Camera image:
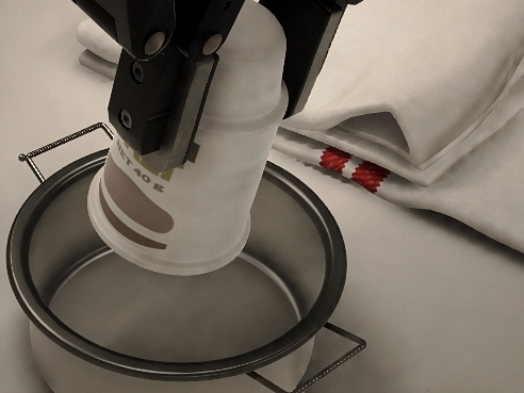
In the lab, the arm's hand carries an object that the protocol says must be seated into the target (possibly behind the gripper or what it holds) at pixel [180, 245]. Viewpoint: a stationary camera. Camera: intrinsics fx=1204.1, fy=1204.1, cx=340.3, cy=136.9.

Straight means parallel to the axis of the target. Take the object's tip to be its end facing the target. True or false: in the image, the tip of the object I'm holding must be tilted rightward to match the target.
True

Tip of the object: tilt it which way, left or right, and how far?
10° to the right

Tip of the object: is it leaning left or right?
Left.

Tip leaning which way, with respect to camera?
Away from the camera.

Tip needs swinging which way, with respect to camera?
Toward the camera.

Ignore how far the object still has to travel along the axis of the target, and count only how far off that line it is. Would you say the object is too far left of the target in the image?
Yes

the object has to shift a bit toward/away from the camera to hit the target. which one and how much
away, 8 mm

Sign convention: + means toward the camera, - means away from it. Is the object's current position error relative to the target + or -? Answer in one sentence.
The error is +.
